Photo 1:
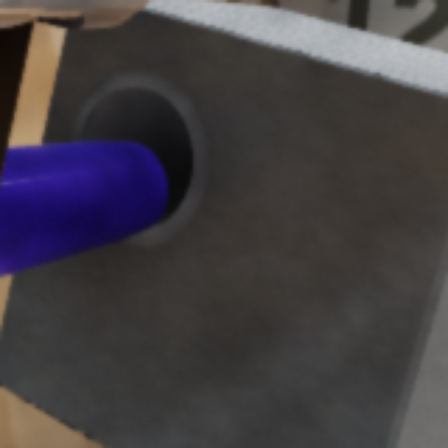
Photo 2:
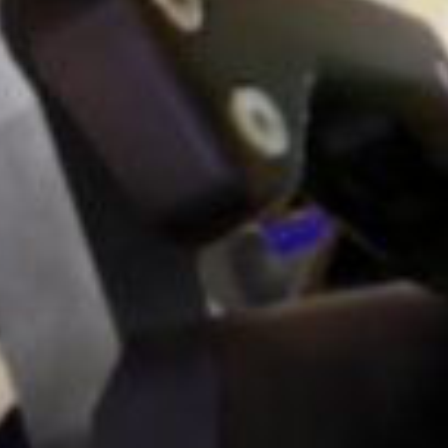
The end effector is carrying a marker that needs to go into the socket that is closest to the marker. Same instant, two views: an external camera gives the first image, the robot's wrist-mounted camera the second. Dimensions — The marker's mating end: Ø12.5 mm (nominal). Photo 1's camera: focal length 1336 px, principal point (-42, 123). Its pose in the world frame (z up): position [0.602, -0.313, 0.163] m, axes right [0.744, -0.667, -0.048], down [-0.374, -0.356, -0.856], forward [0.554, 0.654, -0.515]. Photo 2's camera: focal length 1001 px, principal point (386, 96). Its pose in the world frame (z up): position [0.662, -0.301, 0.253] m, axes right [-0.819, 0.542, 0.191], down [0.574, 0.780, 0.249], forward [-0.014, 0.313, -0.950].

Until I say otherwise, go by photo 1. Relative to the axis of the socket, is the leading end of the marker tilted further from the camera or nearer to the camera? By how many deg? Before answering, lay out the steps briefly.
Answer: Leading end at (131, 187)
10 mm back along its center line: (67, 198)
If it were straight, that would be at (68, 191)
The difference has a component of 2.2 px further from the camera
At about 7.84 px/mm, that's 2.2 / 7.84 = 0.3 mm
Its rear end leans asin(0.3 / 10) = 2° that way, so its leading end points nearer to the camera
=> Nearer, 2°
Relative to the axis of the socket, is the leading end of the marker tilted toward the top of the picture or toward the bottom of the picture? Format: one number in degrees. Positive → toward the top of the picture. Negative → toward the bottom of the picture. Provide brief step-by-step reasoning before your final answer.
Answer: Leading end at (131, 187)
10 mm back along its center line: (67, 198)
If it were straight, that would be at (68, 191)
The difference has a component of 7.6 px toward the bottom of the picture
At about 10.22 px/mm, that's 7.6 / 10.22 = 0.7 mm
Its rear end leans asin(0.7 / 10) = 4° that way, so its leading end points toward the top of the picture
=> +4
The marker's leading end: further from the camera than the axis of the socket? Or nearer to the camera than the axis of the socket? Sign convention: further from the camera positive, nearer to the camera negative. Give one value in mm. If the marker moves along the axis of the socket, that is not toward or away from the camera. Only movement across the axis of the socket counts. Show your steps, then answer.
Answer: Photo 1: leading end at (131, 187), socket at (133, 158)
Photo 2: leading end at (275, 230), socket at (262, 271)
Let g be the gap along the axis, d the offset away from photo 1's camera, and s the offset downward in photo 1
s ≈ 3.0 mm
In photo 1 it looks 0.3 mm out along the axis: 0.6 g + 0.8 d - 0.01 s = 0.3
In photo 2 it looks 5.1 mm out along the axis: 0.85 g + 0.41 d + 0.33 s = 5.1
Solving: g = 7.3 mm, d = -5.0 mm
=> -5.0
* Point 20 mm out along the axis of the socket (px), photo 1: (10, 163)
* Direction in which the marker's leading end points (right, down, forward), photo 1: [0.72, -0.08, 0.69]
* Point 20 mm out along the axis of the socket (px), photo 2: (351, 229)
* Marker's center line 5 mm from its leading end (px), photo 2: (298, 218)
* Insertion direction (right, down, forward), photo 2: [-0.83, 0.43, 0.36]
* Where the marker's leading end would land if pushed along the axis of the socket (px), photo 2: (244, 245)
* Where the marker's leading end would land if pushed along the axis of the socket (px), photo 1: (171, 184)
